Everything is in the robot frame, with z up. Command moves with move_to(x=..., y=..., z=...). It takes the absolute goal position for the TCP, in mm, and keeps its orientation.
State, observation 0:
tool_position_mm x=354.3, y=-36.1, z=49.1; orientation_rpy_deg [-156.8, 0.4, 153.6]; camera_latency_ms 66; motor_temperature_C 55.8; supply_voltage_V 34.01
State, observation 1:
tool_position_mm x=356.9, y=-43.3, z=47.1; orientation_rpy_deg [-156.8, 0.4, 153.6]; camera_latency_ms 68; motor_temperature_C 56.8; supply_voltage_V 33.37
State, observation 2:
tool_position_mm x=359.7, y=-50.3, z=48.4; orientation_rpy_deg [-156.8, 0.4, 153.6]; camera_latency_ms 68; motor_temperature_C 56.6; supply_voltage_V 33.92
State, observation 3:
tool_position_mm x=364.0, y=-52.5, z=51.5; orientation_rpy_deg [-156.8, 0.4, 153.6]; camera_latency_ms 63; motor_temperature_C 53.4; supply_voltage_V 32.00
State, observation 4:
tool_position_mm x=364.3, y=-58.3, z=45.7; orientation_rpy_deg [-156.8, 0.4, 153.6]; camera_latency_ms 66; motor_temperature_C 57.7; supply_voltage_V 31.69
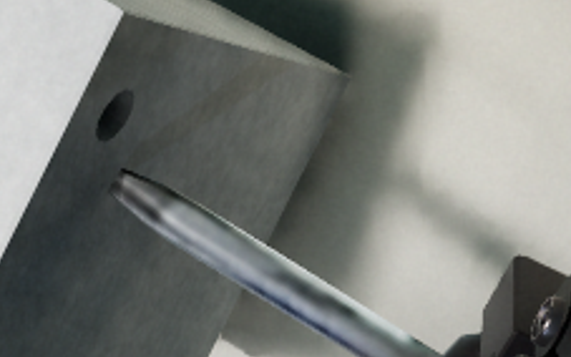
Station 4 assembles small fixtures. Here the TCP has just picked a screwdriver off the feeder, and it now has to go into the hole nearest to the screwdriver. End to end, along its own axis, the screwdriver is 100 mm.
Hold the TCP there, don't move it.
move_to(x=364.3, y=-58.3, z=45.7)
